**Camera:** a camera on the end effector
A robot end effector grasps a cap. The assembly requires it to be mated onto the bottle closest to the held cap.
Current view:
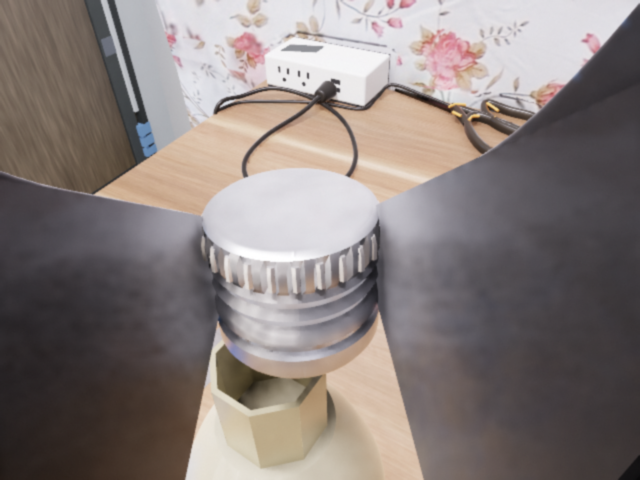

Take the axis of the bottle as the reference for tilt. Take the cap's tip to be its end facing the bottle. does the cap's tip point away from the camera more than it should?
no
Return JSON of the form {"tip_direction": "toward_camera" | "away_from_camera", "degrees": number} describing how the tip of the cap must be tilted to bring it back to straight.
{"tip_direction": "away_from_camera", "degrees": 7.4}
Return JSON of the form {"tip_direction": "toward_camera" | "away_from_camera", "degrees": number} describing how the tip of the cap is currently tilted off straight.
{"tip_direction": "toward_camera", "degrees": 7.4}
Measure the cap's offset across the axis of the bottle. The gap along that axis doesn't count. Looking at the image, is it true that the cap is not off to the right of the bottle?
No
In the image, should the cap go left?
Yes
